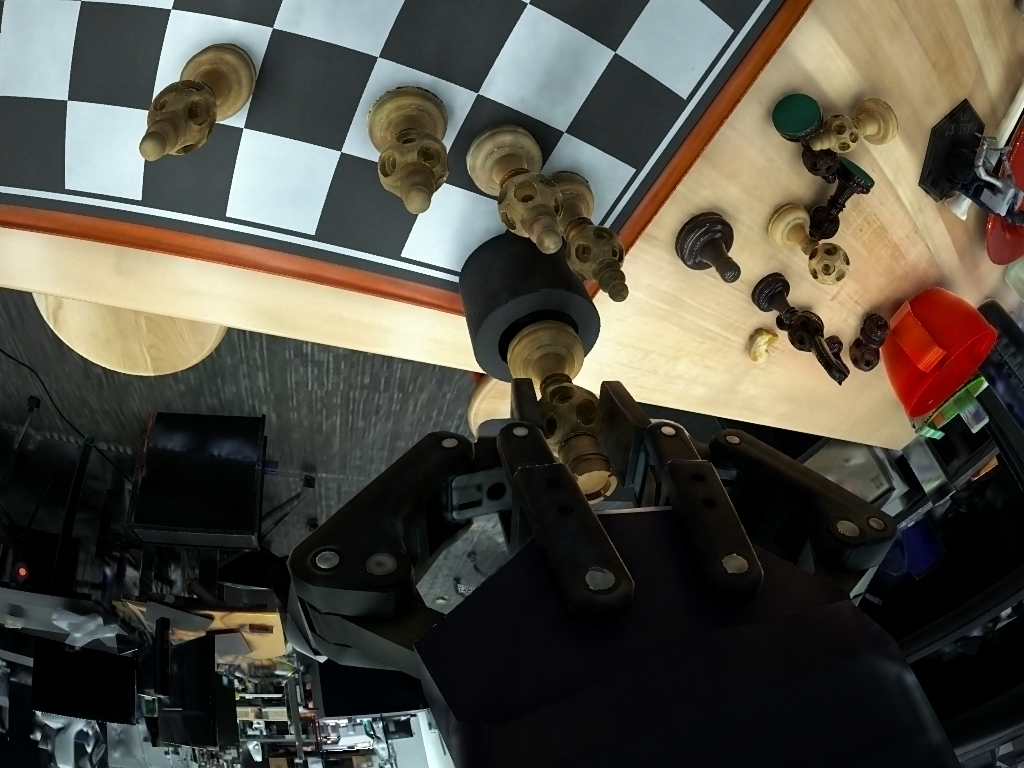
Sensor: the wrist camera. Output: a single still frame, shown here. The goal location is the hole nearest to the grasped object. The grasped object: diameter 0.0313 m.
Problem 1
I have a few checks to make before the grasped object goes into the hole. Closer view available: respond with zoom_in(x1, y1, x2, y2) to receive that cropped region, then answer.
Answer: zoom_in(370, 300, 690, 620)
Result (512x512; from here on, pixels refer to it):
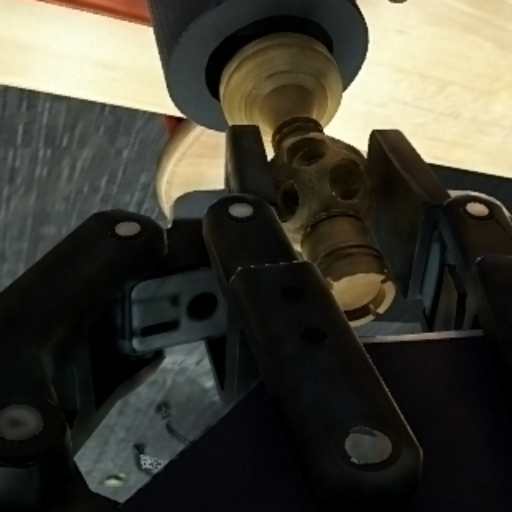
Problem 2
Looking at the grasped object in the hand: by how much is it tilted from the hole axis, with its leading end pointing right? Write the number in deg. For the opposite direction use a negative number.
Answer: 0
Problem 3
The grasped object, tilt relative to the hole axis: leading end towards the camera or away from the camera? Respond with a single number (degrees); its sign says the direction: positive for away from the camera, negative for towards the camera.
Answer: 14
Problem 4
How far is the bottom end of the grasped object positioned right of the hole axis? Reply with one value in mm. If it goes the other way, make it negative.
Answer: 0.4
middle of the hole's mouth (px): (270, 66)
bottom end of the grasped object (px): (278, 82)
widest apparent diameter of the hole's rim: 133 px
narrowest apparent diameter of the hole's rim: 89 px
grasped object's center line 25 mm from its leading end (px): (299, 140)
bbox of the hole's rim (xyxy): [205, 15, 333, 111]
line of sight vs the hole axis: 48 deg
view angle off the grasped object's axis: 35 deg
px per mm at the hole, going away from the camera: 2.5
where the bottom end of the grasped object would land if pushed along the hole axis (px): (272, 65)
